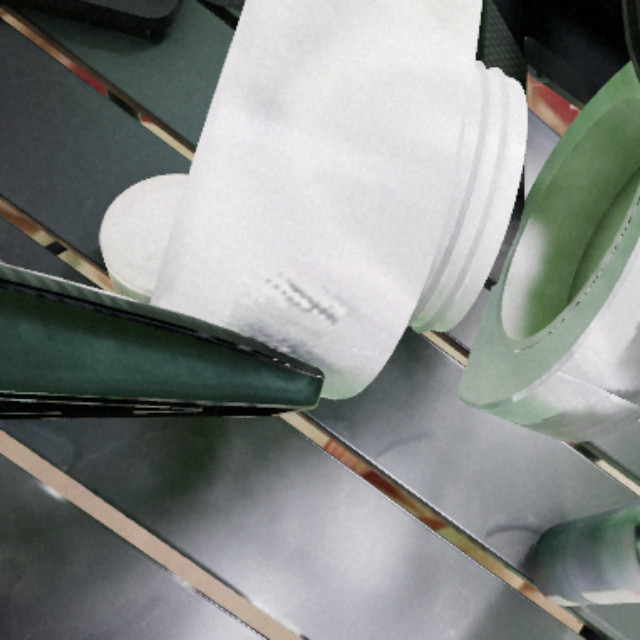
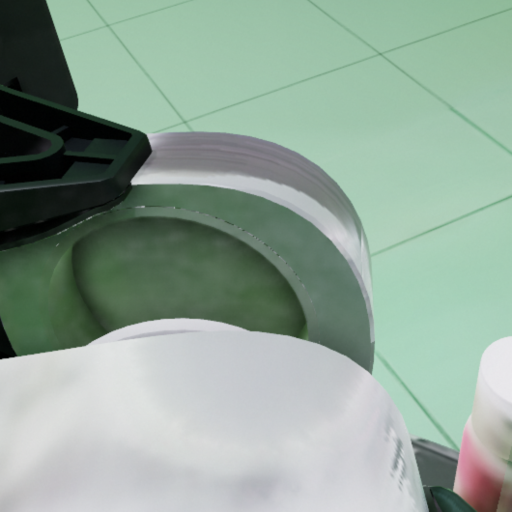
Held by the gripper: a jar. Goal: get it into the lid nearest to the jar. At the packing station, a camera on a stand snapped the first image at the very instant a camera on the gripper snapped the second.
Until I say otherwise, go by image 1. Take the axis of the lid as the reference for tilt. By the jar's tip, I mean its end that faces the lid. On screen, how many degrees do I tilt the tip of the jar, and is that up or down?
11°, down

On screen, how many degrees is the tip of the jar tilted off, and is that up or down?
11°, up

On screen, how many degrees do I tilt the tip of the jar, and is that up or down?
11°, down

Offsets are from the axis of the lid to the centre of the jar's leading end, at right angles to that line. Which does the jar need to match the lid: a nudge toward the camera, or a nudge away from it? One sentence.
It needs a nudge toward the camera.

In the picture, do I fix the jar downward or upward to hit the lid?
Fix it upward in the picture.

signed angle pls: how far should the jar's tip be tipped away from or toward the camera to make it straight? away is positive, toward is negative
-5°

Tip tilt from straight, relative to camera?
5° away from the camera.

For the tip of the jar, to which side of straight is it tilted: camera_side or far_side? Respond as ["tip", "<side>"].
["tip", "far_side"]
